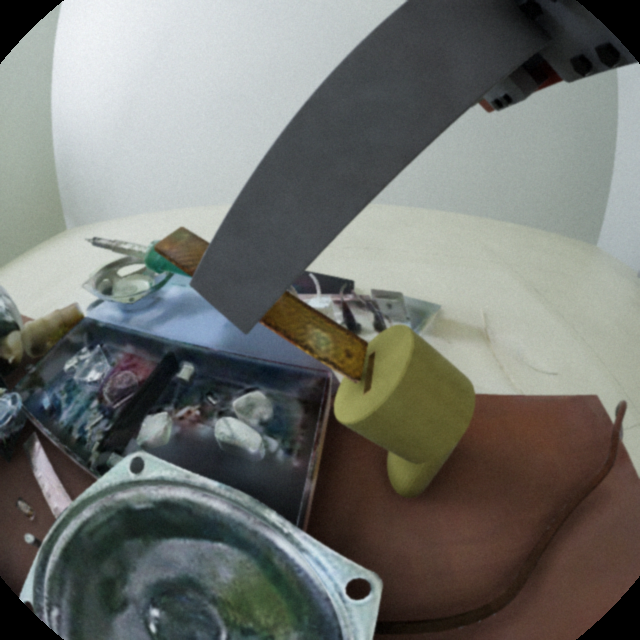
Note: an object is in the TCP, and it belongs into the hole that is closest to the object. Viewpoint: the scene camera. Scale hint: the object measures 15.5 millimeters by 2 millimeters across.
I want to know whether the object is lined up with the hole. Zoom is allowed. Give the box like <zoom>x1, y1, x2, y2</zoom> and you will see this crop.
<zoom>240, 270, 410, 440</zoom>
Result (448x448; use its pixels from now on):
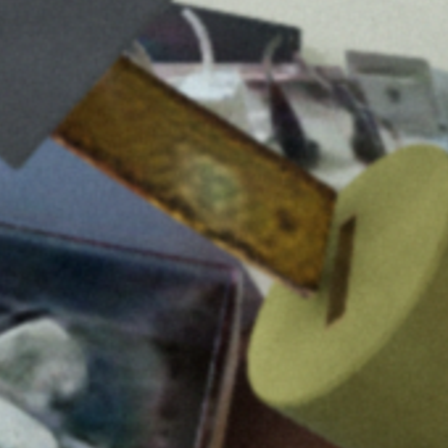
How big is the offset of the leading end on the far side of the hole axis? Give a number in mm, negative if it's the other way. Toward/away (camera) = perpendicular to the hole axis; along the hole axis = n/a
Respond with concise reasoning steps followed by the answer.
Leading end at (329, 247), hole at (342, 267)
Gap along the axis ≈ 0.9 mm
Pushed straight in, it lands at (335, 252)
Its miss has a component of 14.3 px further from the camera
Scale that way ≈ 3.47 px/mm
Offset = 14.3 / 3.47 = 4.1 mm
Answer: 4.1
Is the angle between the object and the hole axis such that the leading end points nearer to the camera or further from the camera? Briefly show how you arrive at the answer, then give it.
If it were straight, the object would be seen about 68° from end-on
It's seen about 73° from end-on
Its tail end leans 73 - 68 = 5° further from the camera, so its leading end points nearer to the camera
Answer: nearer
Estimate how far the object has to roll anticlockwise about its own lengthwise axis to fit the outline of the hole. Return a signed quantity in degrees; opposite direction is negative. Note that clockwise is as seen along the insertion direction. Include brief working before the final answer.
Across its leading end, its midline runs from (313, 299) to (343, 201)
Matched to the hole, that would run from (320, 293) to (336, 208)
So it's rolled about 10° clockwise
Answer: 10
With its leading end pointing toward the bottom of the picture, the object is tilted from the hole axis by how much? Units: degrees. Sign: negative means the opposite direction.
-4
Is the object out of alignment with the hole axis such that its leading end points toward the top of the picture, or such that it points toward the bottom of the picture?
up
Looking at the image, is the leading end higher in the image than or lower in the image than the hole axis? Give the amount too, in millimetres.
higher, 0.9 mm
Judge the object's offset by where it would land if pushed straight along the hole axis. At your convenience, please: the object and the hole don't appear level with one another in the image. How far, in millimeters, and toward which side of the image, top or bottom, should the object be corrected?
Toward the bottom, 0.9 mm
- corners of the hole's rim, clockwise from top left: (339, 226), (357, 212), (344, 314), (324, 329)
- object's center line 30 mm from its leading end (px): (102, 106)
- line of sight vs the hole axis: 66°
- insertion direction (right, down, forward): [0.79, 0.59, 0.16]
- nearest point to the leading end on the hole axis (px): (336, 262)
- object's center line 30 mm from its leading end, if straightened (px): (112, 90)
